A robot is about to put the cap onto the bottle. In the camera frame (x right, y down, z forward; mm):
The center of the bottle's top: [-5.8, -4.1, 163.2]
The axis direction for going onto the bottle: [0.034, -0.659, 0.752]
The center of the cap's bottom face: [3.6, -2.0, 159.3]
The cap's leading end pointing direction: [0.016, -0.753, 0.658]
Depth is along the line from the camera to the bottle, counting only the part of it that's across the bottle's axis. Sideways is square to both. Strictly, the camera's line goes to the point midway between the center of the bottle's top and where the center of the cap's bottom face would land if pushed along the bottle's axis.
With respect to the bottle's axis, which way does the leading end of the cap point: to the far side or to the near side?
near side
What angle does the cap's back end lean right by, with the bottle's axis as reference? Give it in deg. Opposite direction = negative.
1
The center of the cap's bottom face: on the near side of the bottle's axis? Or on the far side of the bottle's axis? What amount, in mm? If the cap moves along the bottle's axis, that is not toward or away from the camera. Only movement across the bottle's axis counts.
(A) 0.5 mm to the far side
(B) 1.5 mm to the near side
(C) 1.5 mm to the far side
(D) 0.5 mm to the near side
B
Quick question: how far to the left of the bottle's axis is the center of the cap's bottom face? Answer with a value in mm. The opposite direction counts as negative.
-9.5
